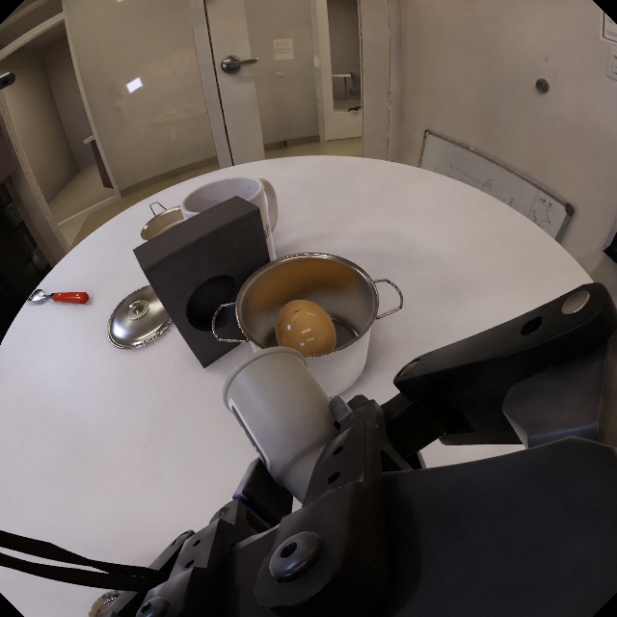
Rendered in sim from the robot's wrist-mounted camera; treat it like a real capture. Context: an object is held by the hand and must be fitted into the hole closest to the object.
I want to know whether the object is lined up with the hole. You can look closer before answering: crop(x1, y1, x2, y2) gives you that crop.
crop(40, 180, 390, 530)
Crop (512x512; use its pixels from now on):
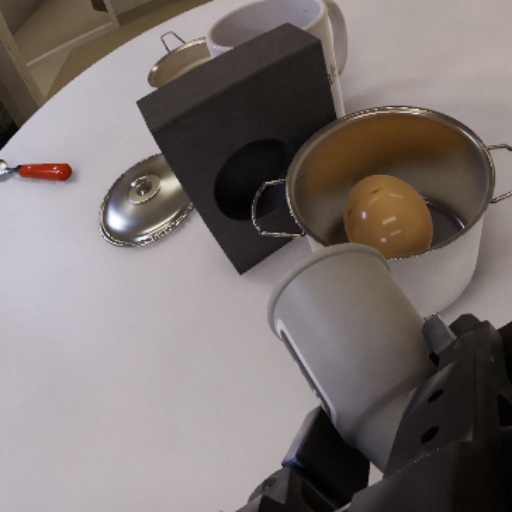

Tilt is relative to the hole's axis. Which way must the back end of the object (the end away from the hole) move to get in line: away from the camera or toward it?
Away from the camera

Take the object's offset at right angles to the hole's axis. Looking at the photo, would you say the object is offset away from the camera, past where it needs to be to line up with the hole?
No

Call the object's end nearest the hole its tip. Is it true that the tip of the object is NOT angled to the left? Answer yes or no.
yes

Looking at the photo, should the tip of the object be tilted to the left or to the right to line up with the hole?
To the left.

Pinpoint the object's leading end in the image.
[327, 294]

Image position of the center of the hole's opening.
[258, 181]

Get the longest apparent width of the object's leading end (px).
131 px

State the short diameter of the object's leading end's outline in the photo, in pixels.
83 px

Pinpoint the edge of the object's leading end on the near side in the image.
[296, 258]

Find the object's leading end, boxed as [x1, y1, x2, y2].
[265, 240, 384, 339]

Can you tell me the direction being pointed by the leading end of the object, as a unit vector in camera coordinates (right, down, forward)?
[-0.52, -0.49, 0.70]

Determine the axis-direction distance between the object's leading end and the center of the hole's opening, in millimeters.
87 mm

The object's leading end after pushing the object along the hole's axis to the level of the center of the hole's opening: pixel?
[226, 167]

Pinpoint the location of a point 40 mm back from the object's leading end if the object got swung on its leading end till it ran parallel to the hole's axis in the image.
[404, 378]
